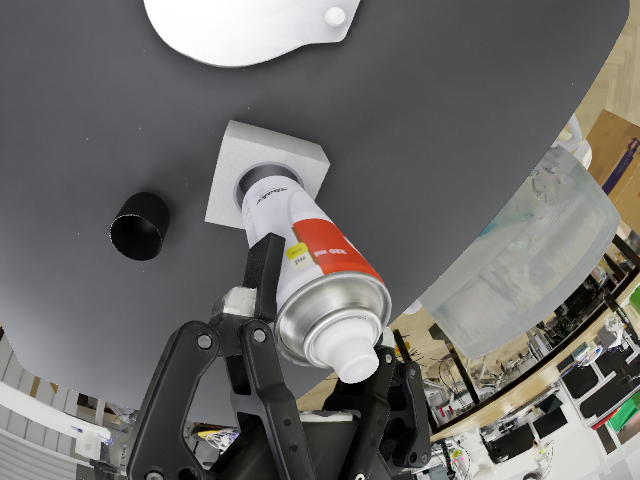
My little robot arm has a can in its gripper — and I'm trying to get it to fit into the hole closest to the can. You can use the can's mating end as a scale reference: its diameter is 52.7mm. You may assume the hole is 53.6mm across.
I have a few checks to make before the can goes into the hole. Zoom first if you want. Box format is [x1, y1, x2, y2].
[120, 70, 480, 430]
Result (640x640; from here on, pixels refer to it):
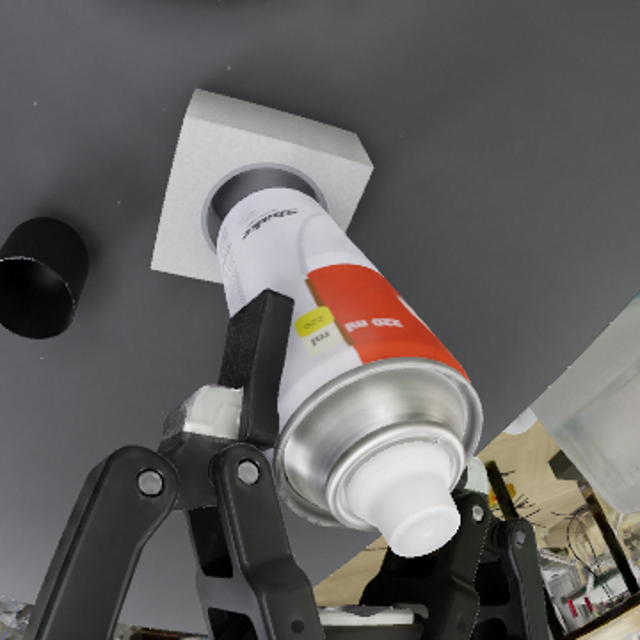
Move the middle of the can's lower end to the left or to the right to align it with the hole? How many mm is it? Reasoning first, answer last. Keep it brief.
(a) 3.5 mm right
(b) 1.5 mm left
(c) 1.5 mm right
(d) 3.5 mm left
Leading end at (274, 241), hole at (264, 221)
Gap along the axis ≈ 7.1 mm
Pushed straight in, it lands at (273, 233)
Its miss has a component of 7.6 px to the right
Scale that way ≈ 2.16 px/mm
Offset = 7.6 / 2.16 = 3.5 mm
Answer: d
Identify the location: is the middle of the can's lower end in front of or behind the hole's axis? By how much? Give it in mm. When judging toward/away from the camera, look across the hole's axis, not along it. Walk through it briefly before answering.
Leading end at (274, 241), hole at (264, 221)
Gap along the axis ≈ 7.1 mm
Pushed straight in, it lands at (273, 233)
Its miss has a component of 13.3 px away from the viewer
Scale that way ≈ 1.87 px/mm
Offset = 13.3 / 1.87 = 7.1 mm
Answer: Behind, 7.1 mm
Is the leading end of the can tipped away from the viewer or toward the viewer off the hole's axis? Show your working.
Leading end at (274, 241)
50 mm back along its center line: (297, 287)
If it were straight, that would be at (281, 311)
The difference has a component of 19.7 px toward the viewer
At about 2.12 px/mm, that's 19.7 / 2.12 = 9.3 mm
Its tail end leans asin(9.3 / 50) = 11° that way, so its leading end points away from the viewer
Answer: Away
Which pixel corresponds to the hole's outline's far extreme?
(269, 269)
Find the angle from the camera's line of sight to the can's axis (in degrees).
22°
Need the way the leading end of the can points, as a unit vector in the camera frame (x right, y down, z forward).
[-0.31, -0.44, 0.84]
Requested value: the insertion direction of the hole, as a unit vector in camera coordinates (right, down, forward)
[-0.18, -0.61, 0.77]
